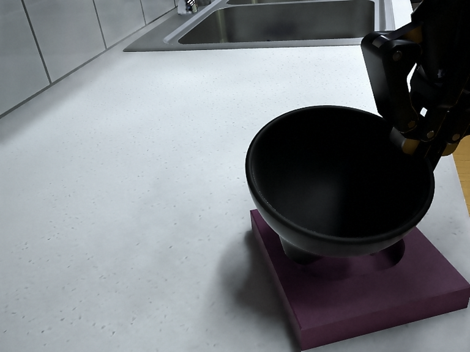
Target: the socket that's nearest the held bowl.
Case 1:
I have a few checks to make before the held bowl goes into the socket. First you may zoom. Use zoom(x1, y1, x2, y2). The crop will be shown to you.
zoom(190, 50, 470, 330)
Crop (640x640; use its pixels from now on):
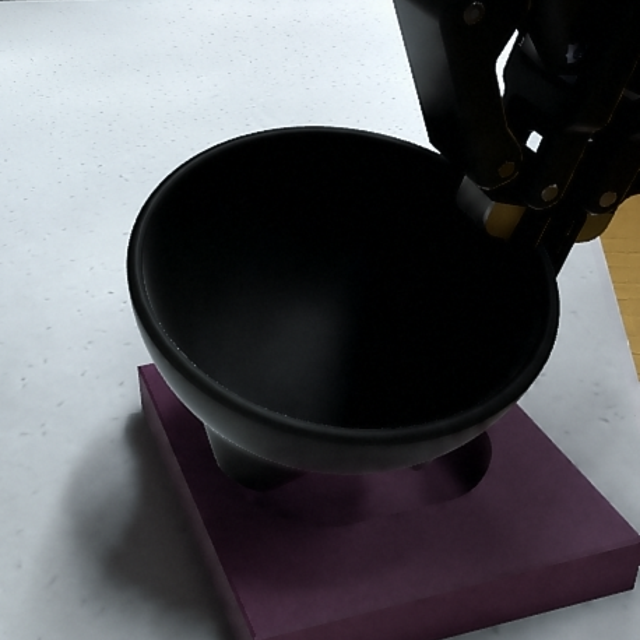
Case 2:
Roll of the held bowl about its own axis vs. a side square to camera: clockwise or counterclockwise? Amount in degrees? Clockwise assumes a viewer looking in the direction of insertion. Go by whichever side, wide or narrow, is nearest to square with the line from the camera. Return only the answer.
counterclockwise, 27°
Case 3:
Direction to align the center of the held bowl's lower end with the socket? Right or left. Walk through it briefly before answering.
Leading end at (308, 388), socket at (342, 426)
Gap along the axis ≈ 12.0 mm
Pushed straight in, it lands at (308, 416)
Its miss has a component of 34.2 px left
Scale that way ≈ 3.04 px/mm
Offset = 34.2 / 3.04 = 11.2 mm
Answer: right
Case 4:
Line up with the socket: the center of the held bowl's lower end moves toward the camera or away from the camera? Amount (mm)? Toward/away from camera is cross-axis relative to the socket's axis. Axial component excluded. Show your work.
Leading end at (308, 388), socket at (342, 426)
Gap along the axis ≈ 12.0 mm
Pushed straight in, it lands at (308, 416)
Its miss has a component of 8.9 px away from the camera
Scale that way ≈ 1.92 px/mm
Offset = 8.9 / 1.92 = 4.6 mm
Answer: toward, 4.6 mm
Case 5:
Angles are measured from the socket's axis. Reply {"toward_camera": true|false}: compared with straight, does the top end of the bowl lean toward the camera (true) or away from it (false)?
{"toward_camera": true}
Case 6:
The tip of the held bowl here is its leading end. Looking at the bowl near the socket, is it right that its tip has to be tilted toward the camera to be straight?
Yes
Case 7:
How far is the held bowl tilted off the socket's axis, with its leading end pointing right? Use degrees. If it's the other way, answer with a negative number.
-8
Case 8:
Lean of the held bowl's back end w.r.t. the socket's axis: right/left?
right
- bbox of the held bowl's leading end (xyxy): [178, 292, 455, 501]
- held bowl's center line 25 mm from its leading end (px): (319, 341)
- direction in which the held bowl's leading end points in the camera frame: [0.01, 0.66, 0.75]
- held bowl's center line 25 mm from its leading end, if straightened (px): (308, 326)
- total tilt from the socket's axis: 18°
